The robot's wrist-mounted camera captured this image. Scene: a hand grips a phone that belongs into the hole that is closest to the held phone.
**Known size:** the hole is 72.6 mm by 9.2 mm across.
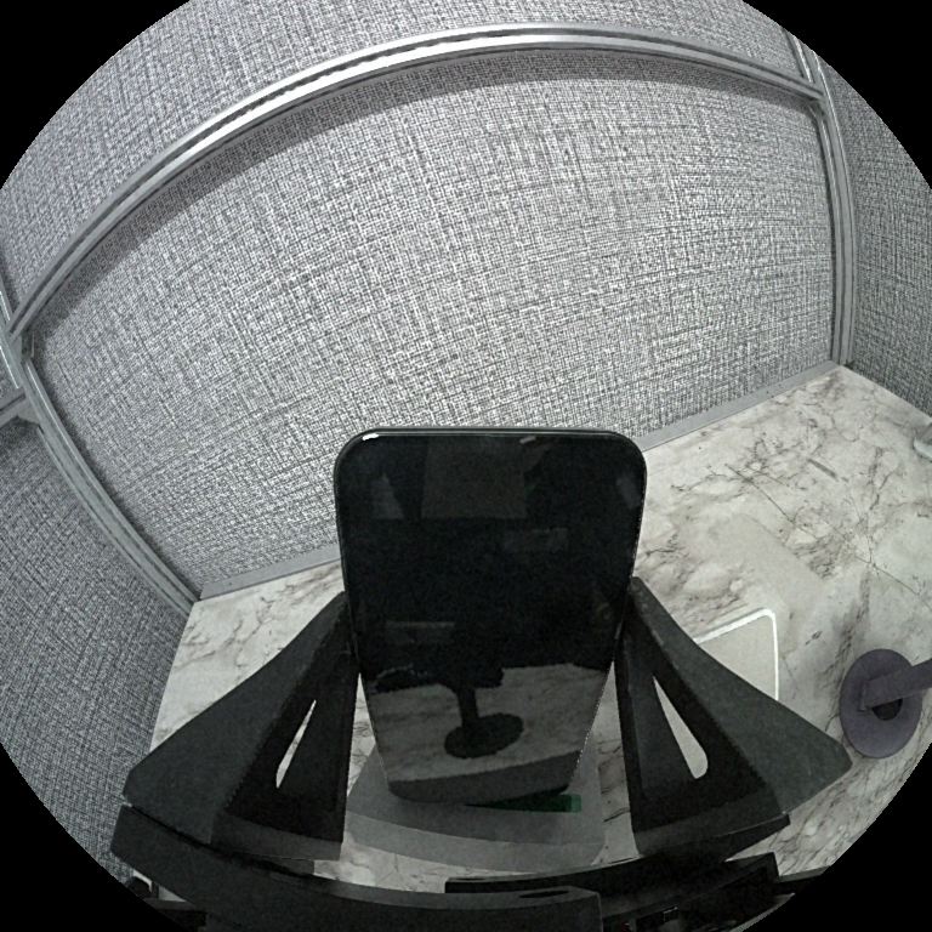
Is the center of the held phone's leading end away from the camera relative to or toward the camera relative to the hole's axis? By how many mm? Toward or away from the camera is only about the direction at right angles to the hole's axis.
0 mm

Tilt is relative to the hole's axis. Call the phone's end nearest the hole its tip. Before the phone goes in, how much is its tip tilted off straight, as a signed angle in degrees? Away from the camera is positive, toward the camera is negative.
+4°

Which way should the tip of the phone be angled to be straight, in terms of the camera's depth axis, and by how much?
Toward the camera, 4°

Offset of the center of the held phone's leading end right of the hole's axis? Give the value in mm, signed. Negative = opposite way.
-2

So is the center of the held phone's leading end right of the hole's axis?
No

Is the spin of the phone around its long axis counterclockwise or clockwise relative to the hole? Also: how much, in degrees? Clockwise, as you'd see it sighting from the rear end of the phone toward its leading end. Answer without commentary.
10° counterclockwise

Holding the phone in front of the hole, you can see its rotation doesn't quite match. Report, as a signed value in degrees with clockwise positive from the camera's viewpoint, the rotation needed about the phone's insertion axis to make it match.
+10 degrees
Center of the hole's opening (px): x=483, y=798
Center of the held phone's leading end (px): x=479, y=797
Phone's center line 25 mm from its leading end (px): x=481, y=769
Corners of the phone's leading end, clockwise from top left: x=407, y=788, x=549, y=785, x=552, y=799, x=405, y=803
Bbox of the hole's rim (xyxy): [395, 776, 571, 811]
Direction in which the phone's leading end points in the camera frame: [-0.01, 0.98, 0.20]
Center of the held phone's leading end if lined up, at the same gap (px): x=483, y=798
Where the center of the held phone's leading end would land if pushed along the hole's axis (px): x=479, y=798
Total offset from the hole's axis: 2 mm
